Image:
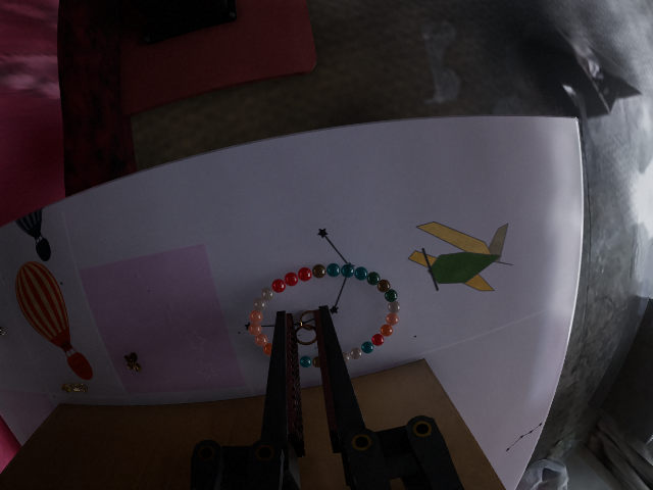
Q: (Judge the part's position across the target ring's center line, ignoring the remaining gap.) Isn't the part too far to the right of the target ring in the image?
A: No
